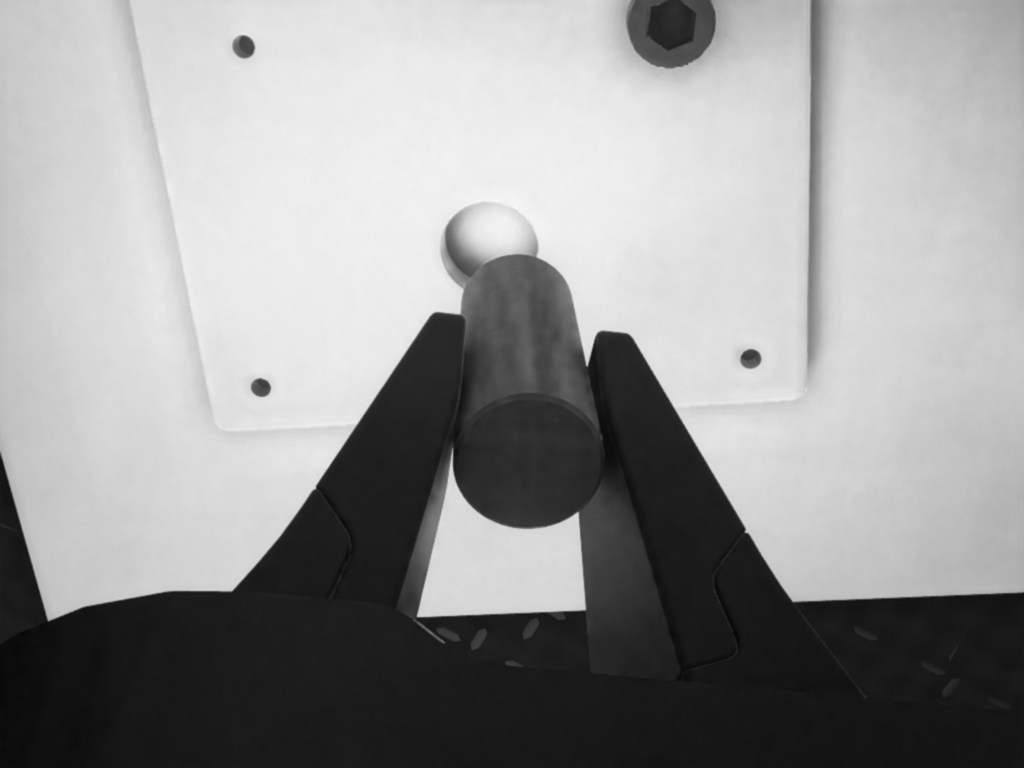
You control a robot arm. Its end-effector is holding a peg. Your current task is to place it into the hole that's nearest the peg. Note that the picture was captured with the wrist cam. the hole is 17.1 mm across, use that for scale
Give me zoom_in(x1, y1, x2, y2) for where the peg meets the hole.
zoom_in(260, 70, 770, 580)
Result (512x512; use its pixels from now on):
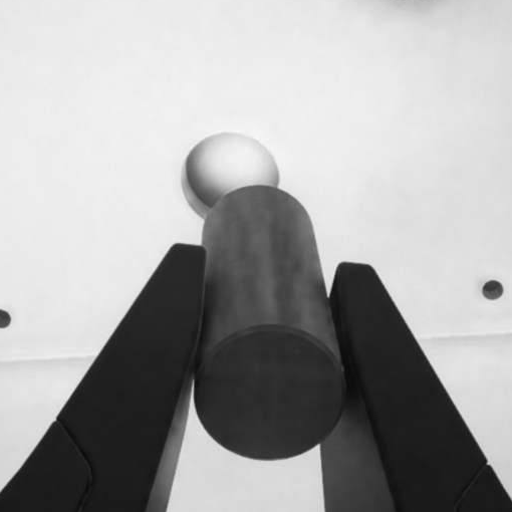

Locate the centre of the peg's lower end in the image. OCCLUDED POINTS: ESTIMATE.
(257, 238)

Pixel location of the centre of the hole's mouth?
(230, 180)

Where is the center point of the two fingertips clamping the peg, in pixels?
(254, 281)

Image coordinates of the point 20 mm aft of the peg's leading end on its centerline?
(262, 291)

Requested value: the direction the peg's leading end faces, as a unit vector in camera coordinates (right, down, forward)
[-0.02, -0.40, 0.92]

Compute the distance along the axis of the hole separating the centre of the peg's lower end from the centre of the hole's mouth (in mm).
39.2 mm

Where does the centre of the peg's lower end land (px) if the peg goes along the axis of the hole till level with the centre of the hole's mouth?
(269, 163)

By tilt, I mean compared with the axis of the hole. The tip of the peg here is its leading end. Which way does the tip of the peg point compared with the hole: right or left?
Left

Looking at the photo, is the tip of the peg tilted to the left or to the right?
To the left.

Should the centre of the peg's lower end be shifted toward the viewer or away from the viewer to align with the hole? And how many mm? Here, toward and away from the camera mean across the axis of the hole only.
away, 4.4 mm

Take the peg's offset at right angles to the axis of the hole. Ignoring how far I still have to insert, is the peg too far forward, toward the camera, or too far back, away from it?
It's too far forward.
